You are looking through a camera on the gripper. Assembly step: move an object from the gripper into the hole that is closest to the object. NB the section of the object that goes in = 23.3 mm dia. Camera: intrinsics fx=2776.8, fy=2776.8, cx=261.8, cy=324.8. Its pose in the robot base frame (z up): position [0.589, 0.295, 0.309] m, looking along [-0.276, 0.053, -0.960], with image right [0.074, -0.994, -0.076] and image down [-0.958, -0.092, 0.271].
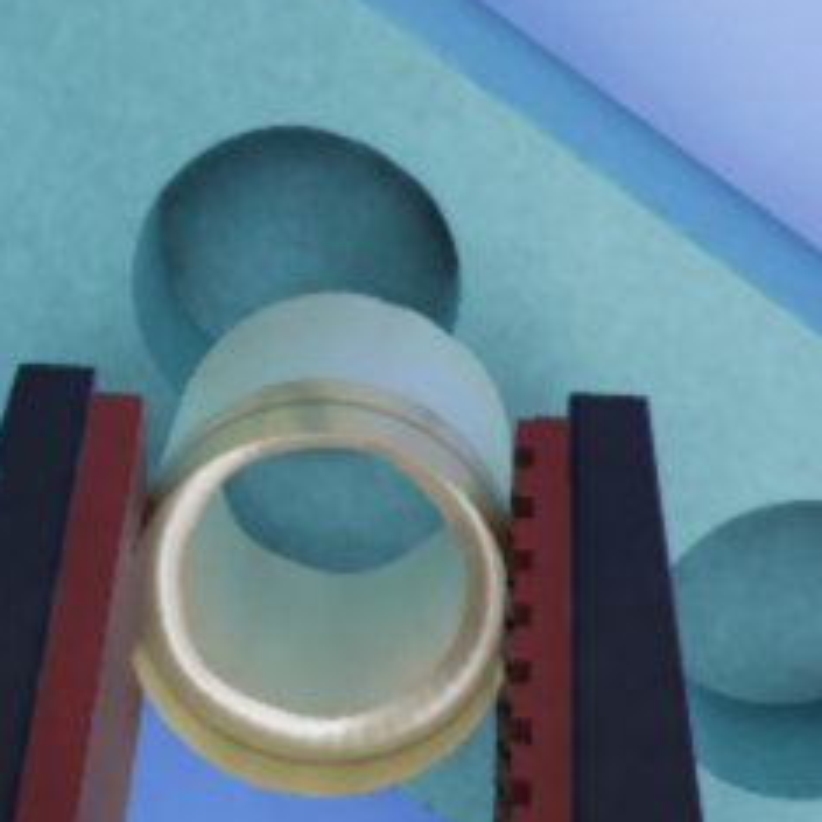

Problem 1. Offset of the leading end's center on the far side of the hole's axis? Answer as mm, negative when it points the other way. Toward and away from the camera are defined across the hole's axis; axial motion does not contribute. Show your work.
Leading end at [341, 452], hole at [295, 287]
Gap along the axis ≈ 11.4 mm
Pushed straight in, it lands at [349, 403]
Its miss has a component of 103.4 px away from the camera
Scale that way ≈ 13.18 px/mm
Offset = 103.4 / 13.18 = 7.8 mm
=> 7.8
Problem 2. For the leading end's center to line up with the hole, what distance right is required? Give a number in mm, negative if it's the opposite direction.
-5.5
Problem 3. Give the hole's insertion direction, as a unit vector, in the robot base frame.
[0.00, 0.00, -1.00]
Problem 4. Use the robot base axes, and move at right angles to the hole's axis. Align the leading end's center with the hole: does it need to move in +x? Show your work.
Move right ≈ -5.5 mm, along [-0.11, -0.99, 0.00]
Move away from the camera ≈ -7.8 mm, along [-0.99, 0.11, 0.00]
x: -5.5 × -0.11 + -7.8 × -0.99 = 8.3 mm
=> Yes
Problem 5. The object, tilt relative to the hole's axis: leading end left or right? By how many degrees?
0°
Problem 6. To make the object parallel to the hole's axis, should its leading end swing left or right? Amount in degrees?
0°
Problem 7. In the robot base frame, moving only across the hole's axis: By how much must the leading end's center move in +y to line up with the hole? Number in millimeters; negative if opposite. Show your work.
Move right ≈ -5.5 mm, along [-0.11, -0.99, 0.00]
Move away from the camera ≈ -7.8 mm, along [-0.99, 0.11, 0.00]
y: -5.5 × -0.99 + -7.8 × 0.11 = 4.6 mm
=> 4.6
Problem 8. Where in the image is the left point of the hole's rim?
[133, 255]
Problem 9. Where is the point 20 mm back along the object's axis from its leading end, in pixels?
[326, 557]
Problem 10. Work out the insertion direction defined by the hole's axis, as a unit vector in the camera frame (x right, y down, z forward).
[0.08, -0.27, 0.96]
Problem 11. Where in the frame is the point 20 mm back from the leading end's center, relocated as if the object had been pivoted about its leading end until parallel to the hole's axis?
[325, 553]
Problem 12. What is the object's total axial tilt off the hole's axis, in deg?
1°
